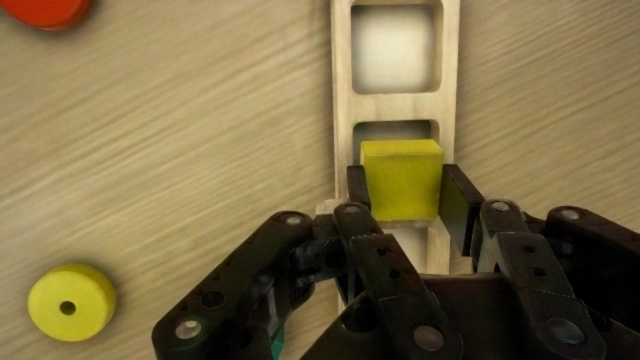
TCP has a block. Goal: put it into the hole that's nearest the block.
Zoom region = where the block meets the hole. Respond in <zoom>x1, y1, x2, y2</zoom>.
<zoom>260, 70, 450, 260</zoom>
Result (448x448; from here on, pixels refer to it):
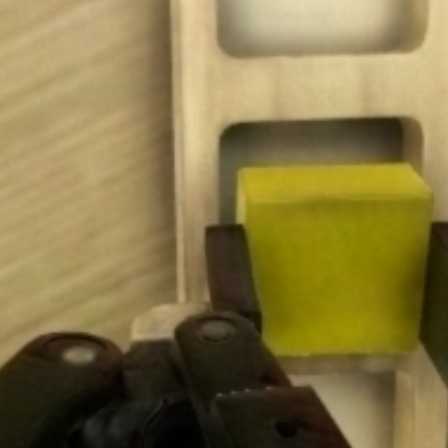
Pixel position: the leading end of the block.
(319, 241)
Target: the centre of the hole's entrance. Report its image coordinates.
(321, 221)
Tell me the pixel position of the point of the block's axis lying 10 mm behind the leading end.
(329, 263)
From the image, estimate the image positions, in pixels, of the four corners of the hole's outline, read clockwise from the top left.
(218, 122), (424, 115), (417, 314), (220, 323)
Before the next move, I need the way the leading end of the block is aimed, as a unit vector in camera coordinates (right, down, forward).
[0.00, -0.40, 0.91]
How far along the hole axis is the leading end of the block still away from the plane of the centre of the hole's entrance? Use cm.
0.40 cm
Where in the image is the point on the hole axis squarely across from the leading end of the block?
(326, 225)
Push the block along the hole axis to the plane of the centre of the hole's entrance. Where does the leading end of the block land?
(314, 237)
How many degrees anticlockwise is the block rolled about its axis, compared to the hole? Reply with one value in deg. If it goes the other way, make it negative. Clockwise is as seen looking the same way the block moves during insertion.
0.3
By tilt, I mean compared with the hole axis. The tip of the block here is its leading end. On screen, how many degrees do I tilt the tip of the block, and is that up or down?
11.3°, down
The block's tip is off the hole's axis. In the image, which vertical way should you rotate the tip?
Down
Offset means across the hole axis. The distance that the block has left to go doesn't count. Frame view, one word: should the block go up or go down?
up
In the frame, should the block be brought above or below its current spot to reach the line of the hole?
Above
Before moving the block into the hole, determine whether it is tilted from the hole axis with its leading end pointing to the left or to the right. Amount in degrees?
4.0° right
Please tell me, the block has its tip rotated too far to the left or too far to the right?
Too far to the right.
